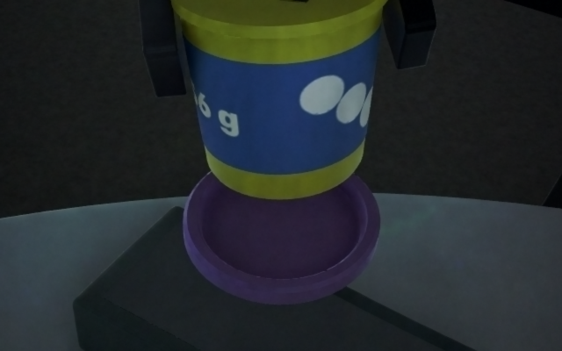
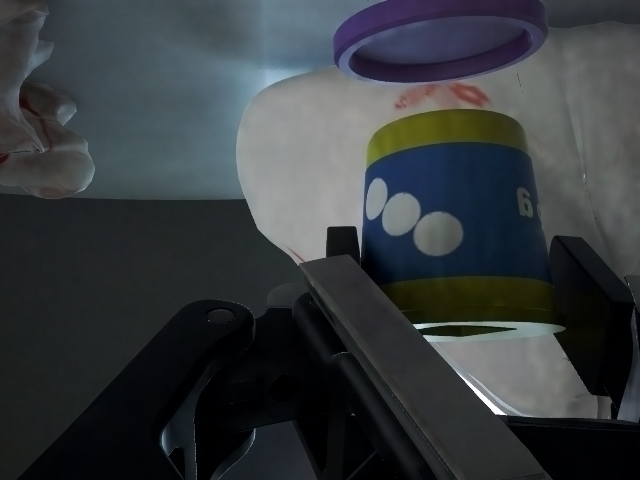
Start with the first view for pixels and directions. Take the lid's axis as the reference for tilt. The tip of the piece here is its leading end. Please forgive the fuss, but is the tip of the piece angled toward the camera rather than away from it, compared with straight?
Yes

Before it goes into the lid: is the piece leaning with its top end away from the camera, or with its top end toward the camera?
away

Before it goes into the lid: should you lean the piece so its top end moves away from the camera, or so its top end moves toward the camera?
toward

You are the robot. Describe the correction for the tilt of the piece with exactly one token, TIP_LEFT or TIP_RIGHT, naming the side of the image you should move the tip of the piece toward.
TIP_LEFT

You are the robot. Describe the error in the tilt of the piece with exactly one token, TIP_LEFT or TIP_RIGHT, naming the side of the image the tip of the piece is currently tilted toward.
TIP_RIGHT
